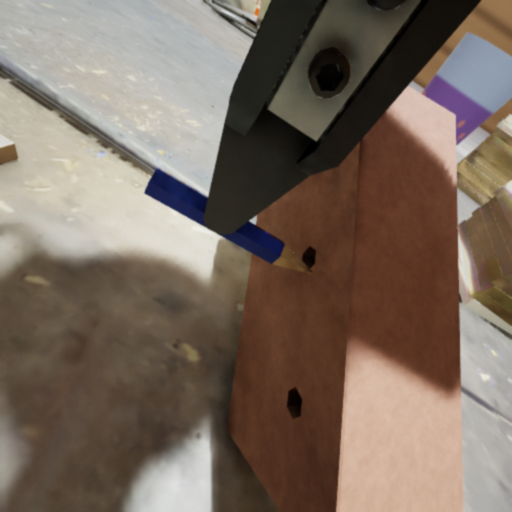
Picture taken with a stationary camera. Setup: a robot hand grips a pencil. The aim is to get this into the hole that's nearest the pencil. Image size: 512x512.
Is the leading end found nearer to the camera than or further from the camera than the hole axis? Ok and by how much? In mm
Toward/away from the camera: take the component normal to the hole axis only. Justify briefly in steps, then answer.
Leading end at (311, 272), hole at (308, 258)
Gap along the axis ≈ 2.4 mm
Pushed straight in, it lands at (317, 273)
Its miss has a component of 12.4 px nearer to the camera
Scale that way ≈ 1.71 px/mm
Offset = 12.4 / 1.71 = 7.3 mm
Answer: 7.3 mm nearer
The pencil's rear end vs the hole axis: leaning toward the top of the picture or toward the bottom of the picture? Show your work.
Leading end at (311, 272)
50 mm back along its center line: (159, 184)
If it were straight, that would be at (139, 234)
The difference has a component of 53.8 px toward the top of the picture
At about 4.05 px/mm, that's 53.8 / 4.05 = 13.3 mm
Its rear end leans asin(13.3 / 50) = 15° that way, so its leading end points toward the bottom of the picture
Answer: Up
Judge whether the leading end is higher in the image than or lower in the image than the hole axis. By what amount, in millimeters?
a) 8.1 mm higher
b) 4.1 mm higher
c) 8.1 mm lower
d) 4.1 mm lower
d
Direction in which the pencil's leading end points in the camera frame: [0.83, 0.46, 0.33]
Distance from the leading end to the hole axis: 8.3 mm
